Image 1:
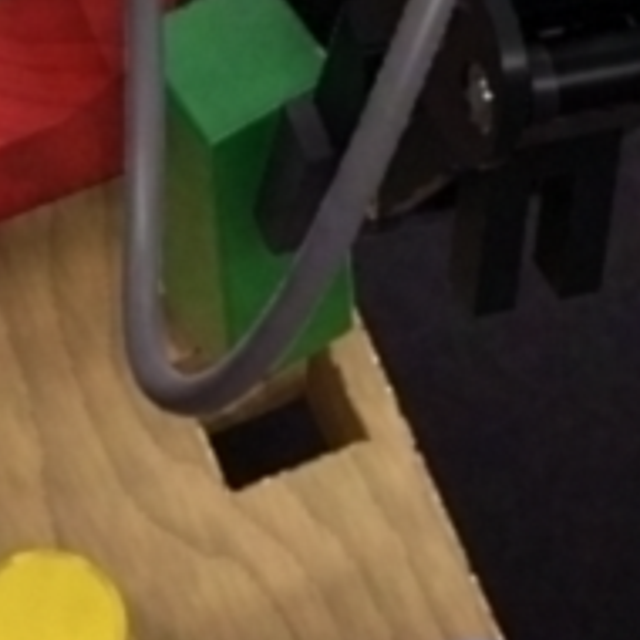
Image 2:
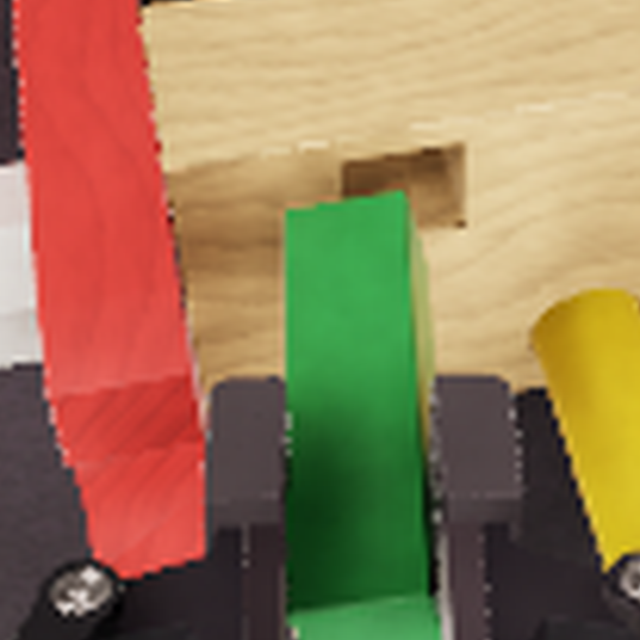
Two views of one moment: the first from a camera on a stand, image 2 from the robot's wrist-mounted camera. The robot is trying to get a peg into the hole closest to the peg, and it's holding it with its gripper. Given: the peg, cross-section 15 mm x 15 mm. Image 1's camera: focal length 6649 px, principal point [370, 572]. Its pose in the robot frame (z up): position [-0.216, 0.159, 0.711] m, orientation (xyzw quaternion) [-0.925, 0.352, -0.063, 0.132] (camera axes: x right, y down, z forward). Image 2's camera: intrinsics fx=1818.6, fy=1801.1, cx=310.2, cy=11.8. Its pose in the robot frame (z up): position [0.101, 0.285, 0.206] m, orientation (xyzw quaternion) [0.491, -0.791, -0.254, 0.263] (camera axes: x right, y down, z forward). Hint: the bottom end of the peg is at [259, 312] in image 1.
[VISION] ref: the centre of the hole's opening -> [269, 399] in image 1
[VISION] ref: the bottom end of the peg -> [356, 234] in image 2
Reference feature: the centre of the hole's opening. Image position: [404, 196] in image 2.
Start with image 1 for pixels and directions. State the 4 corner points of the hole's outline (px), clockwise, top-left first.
[171, 360], [309, 306], [368, 438], [229, 493]

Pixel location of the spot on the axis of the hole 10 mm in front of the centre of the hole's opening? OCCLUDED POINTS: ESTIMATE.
[270, 368]

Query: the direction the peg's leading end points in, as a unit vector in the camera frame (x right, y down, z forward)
[0.03, 0.42, 0.91]

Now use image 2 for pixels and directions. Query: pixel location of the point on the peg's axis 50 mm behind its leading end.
[372, 610]

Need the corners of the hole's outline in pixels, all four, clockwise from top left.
[339, 164], [464, 143], [465, 226], [346, 246]

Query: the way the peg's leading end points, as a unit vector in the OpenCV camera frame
[-0.01, -0.67, 0.74]

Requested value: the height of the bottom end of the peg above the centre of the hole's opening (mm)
6.4 mm

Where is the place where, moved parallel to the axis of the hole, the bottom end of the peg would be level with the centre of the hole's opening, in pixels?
[347, 196]

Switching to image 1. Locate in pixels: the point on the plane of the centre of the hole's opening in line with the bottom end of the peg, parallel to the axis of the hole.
[258, 332]

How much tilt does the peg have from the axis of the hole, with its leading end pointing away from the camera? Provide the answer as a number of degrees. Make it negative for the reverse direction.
-8

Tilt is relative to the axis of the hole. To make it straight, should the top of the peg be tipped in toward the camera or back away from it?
It should be tipped 8 degrees in toward the camera.

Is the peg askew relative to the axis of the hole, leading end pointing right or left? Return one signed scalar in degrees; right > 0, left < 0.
3

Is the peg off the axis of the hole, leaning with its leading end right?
yes

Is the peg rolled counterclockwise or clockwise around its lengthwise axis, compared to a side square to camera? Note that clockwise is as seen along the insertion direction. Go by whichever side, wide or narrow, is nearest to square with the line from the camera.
counterclockwise

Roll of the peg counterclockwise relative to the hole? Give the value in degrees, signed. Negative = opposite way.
10

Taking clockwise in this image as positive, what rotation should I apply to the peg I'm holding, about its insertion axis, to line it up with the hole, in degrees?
+10°

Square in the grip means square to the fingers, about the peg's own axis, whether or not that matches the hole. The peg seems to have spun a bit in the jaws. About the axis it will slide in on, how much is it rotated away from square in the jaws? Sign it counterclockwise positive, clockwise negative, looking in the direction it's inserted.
13°

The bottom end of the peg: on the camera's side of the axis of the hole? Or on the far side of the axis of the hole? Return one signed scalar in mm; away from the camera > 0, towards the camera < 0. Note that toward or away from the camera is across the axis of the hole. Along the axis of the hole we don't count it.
7.3
